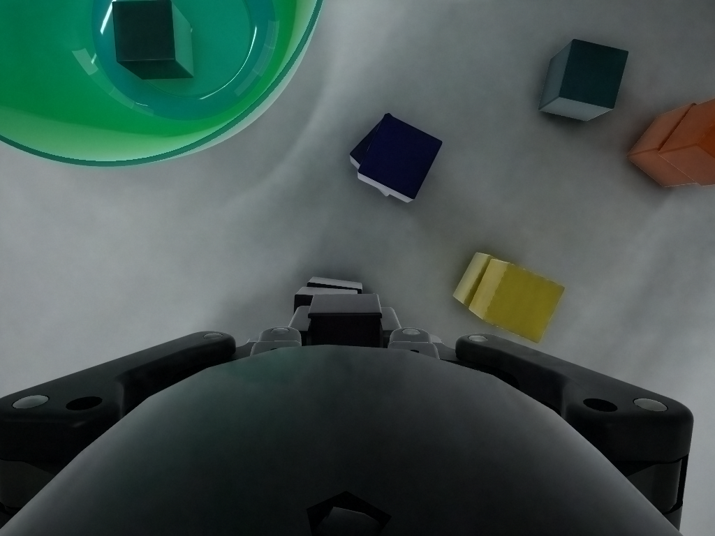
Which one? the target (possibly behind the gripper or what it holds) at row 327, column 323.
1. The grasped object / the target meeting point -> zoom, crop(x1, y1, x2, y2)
crop(250, 210, 440, 400)
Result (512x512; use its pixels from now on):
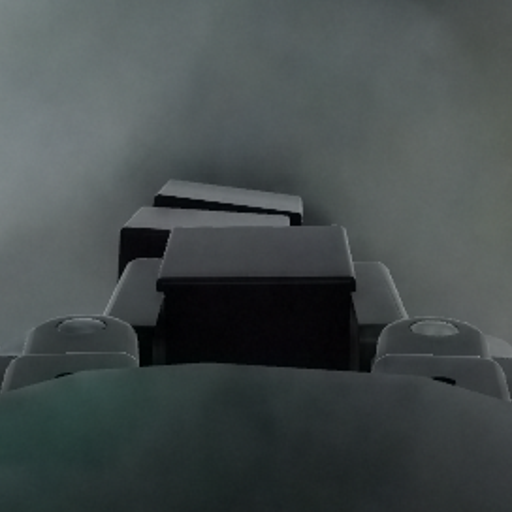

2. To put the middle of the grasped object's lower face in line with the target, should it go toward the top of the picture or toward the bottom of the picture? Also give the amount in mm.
2.0 mm down

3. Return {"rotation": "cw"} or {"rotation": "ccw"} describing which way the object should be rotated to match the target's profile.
{"rotation": "cw"}

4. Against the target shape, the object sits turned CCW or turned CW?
CCW

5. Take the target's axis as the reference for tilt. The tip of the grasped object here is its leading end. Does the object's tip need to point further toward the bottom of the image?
Yes

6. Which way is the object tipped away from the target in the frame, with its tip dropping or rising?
rising
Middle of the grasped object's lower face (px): (258, 307)
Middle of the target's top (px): (199, 316)
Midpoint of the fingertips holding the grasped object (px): (257, 327)
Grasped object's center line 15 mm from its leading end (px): (257, 344)

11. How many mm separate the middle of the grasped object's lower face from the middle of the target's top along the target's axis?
Unclear when looking along the axis: roughly 0 to 13 mm. A look from the side would help.
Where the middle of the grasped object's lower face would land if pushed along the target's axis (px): (259, 303)
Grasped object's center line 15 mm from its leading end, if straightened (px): (255, 330)
